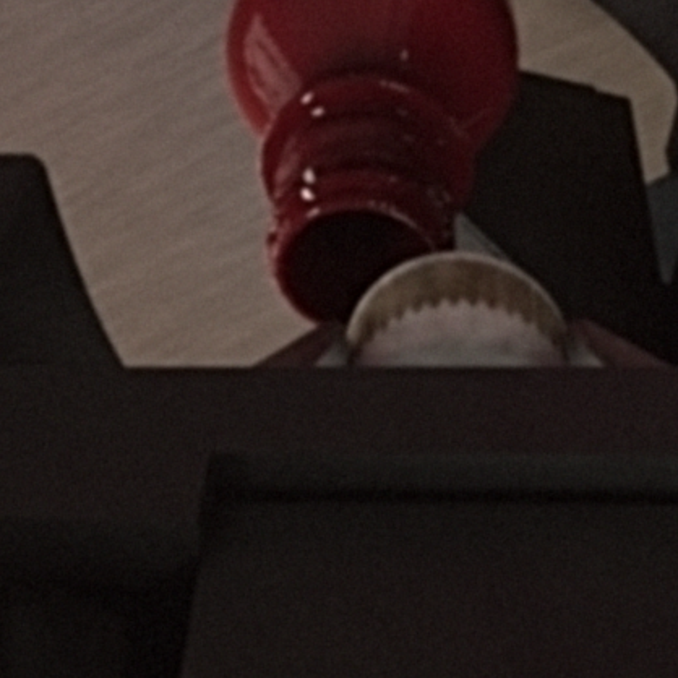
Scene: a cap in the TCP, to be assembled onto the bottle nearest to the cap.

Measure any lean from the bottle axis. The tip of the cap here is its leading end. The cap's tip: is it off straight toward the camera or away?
Away, by 12°.
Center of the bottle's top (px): (359, 271)
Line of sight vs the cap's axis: 37°
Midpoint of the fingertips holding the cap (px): (448, 350)
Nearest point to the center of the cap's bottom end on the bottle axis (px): (357, 311)
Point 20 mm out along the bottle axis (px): (352, 402)
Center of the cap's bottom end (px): (457, 355)
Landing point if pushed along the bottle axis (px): (455, 313)
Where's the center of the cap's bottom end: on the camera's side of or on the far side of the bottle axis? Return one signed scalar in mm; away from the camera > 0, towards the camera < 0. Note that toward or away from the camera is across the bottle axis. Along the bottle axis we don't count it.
7
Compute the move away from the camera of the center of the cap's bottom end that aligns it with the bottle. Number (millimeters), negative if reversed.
-7
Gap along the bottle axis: 7 mm
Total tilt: 12°
